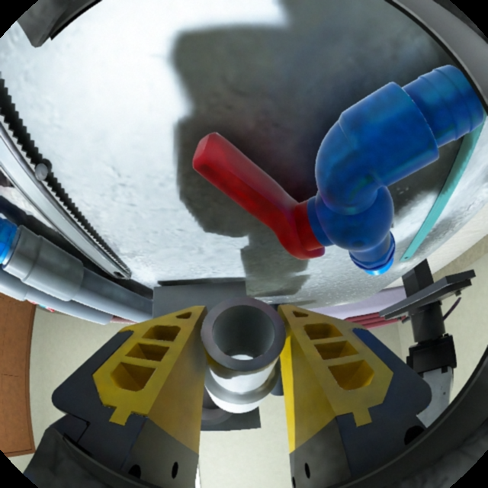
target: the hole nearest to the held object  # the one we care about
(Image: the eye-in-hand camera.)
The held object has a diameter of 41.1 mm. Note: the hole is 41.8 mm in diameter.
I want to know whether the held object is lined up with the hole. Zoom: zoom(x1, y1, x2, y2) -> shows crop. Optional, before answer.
zoom(130, 218, 400, 488)
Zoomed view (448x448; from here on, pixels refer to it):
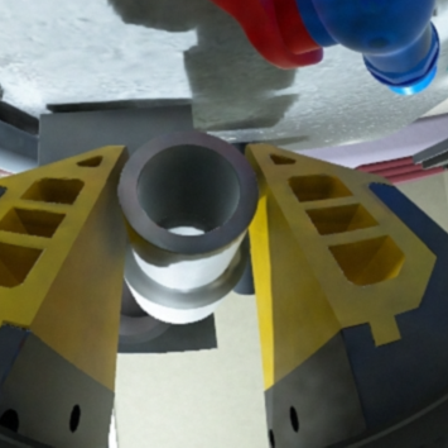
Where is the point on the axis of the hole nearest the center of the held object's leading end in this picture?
(119, 296)
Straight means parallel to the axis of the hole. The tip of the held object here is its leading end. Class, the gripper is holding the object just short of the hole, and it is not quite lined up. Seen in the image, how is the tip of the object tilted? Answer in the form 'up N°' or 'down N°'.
down 22°
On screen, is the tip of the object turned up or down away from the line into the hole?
down
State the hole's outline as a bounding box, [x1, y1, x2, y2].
[77, 248, 171, 335]
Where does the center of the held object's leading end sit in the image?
(179, 276)
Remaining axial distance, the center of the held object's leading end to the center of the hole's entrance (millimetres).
Unclear when looking along the axis: about 5 to 23 mm. A side view would settle it.
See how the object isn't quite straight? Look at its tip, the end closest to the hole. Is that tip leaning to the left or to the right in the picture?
Left
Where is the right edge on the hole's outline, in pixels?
(171, 295)
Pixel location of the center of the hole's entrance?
(123, 292)
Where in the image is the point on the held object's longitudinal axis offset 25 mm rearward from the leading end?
(181, 261)
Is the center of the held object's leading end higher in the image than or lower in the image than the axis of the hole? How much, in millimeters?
10.3 mm higher
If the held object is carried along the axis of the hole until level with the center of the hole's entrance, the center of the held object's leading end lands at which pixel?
(180, 273)
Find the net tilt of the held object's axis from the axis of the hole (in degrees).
22
